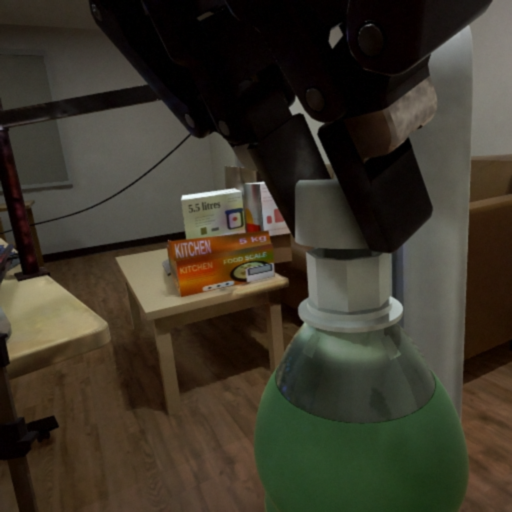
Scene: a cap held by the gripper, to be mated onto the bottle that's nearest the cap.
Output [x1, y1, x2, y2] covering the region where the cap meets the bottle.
[230, 170, 400, 340]
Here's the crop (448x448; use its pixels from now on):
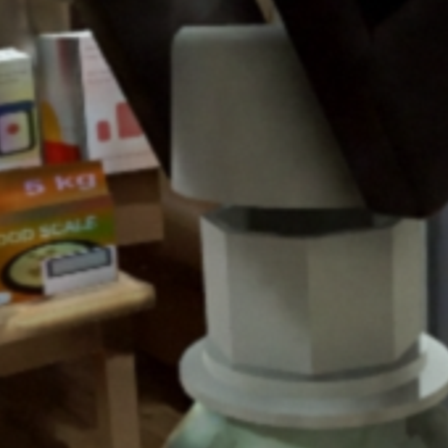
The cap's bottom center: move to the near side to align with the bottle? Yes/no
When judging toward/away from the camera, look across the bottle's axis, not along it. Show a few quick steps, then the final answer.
Bottom at (298,187), bottle at (306,210)
Gap along the axis ≈ 2.0 mm
Pushed straight on, it lands at (299,203)
Its miss has a component of 7.3 px to the far side
Scale that way ≈ 2.0 px/mm
Offset = 7.3 / 2.0 = 3.6 mm
So: yes
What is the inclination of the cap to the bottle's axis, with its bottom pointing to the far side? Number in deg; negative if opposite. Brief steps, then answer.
If it were straight, the cap would be seen about 77° from end-on
It's seen about 81° from end-on
Its top leans 81 - 77 = 4° to the far side, so its bottom points to the near side
So: -4
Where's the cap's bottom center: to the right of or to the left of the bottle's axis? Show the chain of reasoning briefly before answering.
Bottom at (298,187), bottle at (306,210)
Gap along the axis ≈ 2.0 mm
Pushed straight on, it lands at (299,203)
Its miss has a component of 7.7 px left
Scale that way ≈ 8.71 px/mm
Offset = 7.7 / 8.71 = 0.9 mm
So: left
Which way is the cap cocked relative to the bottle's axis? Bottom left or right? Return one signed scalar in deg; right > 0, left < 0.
-3
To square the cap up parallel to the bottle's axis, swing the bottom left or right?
right
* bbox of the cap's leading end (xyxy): [172, 170, 431, 208]
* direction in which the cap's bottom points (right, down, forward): [0.02, 0.98, 0.19]
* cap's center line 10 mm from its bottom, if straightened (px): (295,103)
